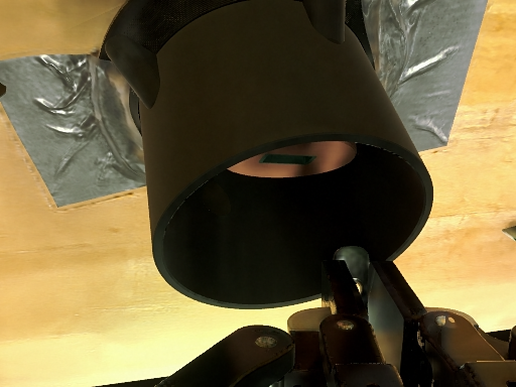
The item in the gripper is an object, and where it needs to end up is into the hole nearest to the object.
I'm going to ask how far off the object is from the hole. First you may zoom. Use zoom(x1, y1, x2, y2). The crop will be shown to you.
zoom(180, 70, 460, 350)
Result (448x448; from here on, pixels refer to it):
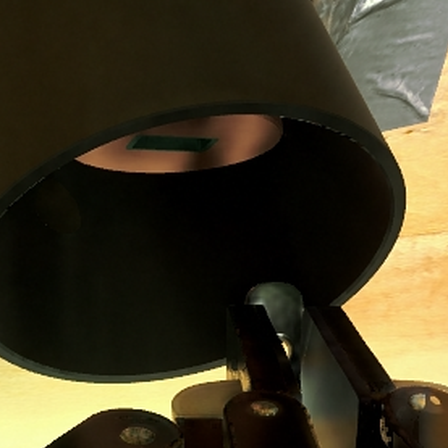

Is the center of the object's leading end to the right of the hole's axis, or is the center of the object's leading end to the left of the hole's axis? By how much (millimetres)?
right, 17.5 mm

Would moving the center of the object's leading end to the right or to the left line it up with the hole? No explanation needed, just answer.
left

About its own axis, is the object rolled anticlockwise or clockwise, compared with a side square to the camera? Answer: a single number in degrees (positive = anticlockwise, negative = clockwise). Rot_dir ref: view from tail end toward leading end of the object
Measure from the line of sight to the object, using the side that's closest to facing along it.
-12

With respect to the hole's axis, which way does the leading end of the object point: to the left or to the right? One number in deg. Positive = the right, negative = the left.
1

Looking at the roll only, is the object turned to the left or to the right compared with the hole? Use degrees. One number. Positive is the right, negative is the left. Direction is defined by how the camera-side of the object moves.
-12

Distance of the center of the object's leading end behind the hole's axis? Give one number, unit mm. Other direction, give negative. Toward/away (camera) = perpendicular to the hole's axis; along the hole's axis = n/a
11.5

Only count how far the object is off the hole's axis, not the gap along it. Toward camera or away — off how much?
11.5 mm away from the camera.

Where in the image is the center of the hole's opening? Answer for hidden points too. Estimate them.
[171, 143]

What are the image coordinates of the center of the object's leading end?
[272, 283]

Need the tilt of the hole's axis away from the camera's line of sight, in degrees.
73°

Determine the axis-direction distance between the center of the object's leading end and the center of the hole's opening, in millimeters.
26.2 mm

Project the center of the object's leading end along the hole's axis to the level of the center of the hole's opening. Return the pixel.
[262, 154]
